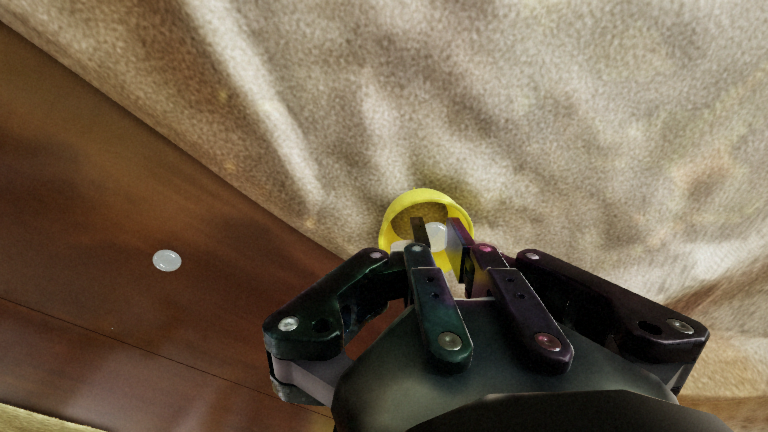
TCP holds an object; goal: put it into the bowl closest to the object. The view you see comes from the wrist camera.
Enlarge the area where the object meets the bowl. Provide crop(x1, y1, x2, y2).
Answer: crop(340, 130, 520, 310)
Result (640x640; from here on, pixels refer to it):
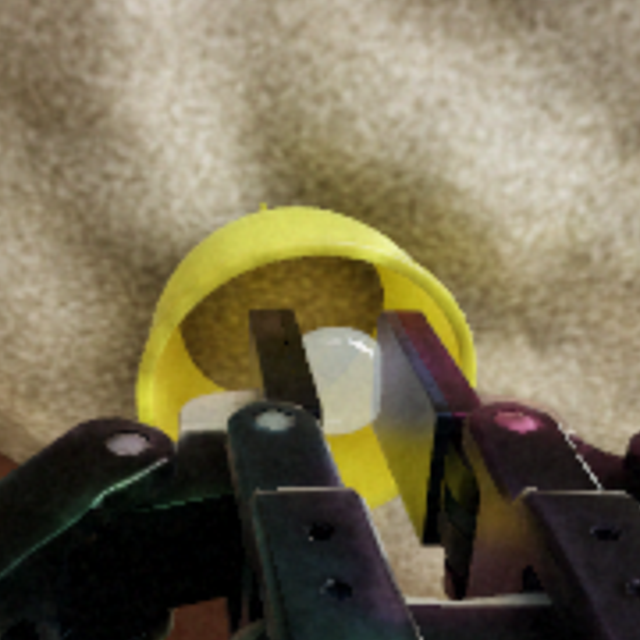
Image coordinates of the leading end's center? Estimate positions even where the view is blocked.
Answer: (330, 372)
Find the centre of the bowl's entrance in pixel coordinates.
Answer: (307, 396)
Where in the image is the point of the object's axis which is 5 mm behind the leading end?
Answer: (335, 385)
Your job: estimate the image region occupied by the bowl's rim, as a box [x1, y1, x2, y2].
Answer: [151, 256, 462, 517]
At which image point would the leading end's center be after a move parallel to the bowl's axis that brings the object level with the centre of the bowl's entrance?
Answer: (327, 365)
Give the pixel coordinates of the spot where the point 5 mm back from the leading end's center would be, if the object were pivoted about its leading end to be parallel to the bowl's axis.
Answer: (336, 389)
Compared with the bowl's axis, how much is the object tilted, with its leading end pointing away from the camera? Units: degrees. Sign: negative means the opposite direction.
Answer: +8
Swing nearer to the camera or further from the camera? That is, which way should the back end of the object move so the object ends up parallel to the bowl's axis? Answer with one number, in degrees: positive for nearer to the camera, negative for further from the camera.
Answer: -8
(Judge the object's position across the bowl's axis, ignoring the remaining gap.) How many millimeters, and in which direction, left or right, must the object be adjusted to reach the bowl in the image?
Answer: 5.0 mm, left
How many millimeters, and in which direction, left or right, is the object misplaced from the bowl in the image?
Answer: 5.0 mm, right
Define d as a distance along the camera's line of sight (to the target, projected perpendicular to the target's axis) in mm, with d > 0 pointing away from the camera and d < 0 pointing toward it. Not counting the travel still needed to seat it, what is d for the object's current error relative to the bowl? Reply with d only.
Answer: -5.0
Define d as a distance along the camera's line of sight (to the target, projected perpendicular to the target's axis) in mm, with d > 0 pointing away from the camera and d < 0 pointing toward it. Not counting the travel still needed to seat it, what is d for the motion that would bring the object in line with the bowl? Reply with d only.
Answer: 5.0
